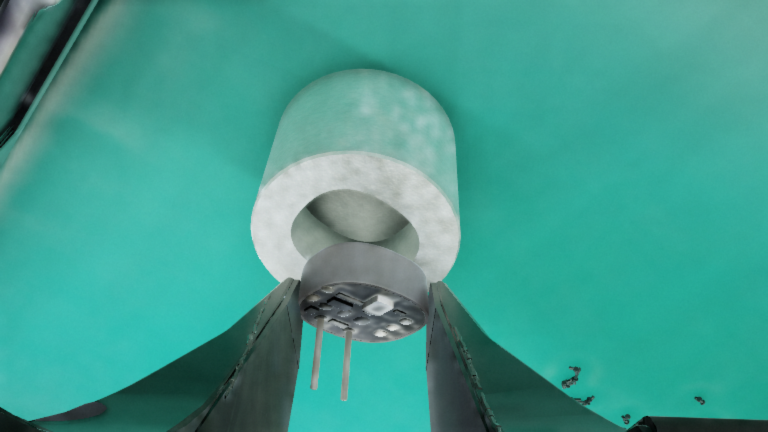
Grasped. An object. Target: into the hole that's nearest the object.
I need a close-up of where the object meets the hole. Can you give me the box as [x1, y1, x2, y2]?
[210, 100, 540, 430]
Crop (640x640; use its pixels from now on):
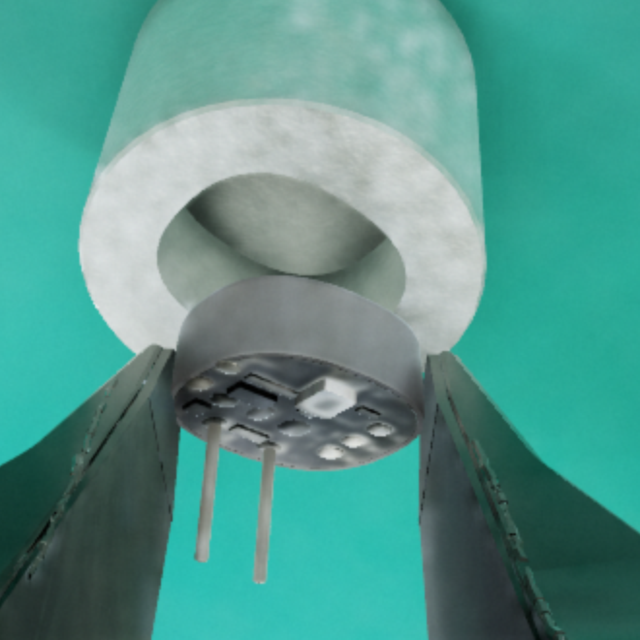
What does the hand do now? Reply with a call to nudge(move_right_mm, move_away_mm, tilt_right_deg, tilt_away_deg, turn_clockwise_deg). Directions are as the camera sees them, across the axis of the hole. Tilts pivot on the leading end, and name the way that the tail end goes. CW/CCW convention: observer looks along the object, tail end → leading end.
nudge(-3.0, -2.6, -2, -16, 0)
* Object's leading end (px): (301, 334)
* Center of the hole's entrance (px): (281, 271)
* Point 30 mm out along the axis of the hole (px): (257, 470)
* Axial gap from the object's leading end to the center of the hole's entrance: 7.4 mm
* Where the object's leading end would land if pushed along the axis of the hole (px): (305, 290)
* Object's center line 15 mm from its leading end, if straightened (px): (291, 433)
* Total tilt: 16°
